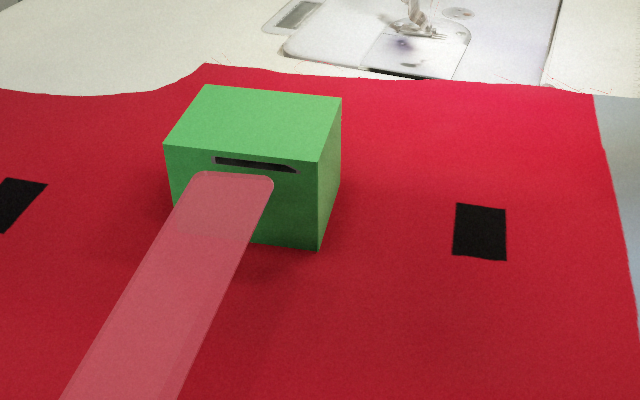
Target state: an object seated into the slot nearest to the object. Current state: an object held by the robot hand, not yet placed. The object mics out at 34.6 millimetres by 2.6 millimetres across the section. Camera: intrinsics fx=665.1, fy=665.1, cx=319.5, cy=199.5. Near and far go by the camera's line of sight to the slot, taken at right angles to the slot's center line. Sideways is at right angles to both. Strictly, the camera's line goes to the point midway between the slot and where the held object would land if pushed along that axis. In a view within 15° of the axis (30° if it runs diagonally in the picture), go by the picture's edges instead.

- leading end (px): x=236, y=175
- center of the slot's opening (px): x=255, y=164
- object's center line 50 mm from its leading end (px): x=187, y=266
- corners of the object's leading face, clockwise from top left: x=199, y=170, x=271, y=175, x=272, y=180, x=200, y=175
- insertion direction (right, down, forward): [0.21, -0.60, 0.77]
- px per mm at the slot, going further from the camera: 1.8
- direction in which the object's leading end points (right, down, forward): [0.25, -0.67, 0.70]
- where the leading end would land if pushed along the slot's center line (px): x=246, y=156

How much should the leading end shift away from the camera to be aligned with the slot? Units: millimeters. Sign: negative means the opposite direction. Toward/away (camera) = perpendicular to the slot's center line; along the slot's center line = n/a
+1.7

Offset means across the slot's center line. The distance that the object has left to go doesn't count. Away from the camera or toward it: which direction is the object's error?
Toward the camera.

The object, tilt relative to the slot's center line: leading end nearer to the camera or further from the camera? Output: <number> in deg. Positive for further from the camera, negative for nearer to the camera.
-6

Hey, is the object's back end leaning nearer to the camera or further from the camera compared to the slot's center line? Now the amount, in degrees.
further, 6°

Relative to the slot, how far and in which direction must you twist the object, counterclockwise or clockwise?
Twist it 6° clockwise.

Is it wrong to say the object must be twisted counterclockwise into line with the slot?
Yes

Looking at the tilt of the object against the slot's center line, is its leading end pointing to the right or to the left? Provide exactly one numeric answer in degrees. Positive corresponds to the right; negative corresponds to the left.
0
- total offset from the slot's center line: 5.3 mm
